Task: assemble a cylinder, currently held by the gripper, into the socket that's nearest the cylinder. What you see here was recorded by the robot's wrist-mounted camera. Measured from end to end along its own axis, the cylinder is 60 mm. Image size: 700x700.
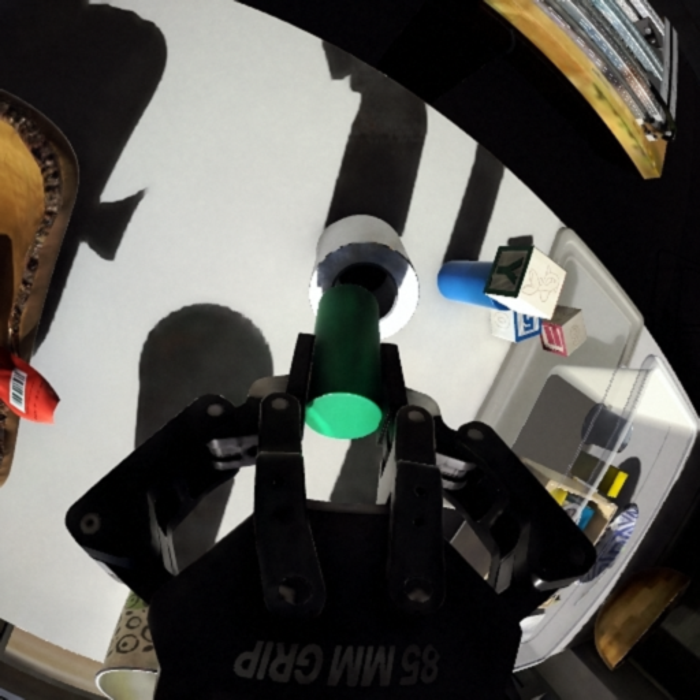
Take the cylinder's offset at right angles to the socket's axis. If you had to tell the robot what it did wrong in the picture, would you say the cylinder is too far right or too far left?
I'd say it's too far left.
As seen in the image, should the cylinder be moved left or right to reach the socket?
Right
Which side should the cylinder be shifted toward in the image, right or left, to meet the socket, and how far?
Right, 7.9 mm
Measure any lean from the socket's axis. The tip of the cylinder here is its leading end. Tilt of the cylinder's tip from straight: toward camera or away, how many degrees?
Toward, 11°
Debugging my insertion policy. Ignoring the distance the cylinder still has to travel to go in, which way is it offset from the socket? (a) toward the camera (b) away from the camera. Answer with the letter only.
b
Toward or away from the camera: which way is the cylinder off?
Away from the camera
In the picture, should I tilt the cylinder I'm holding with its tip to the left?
Yes
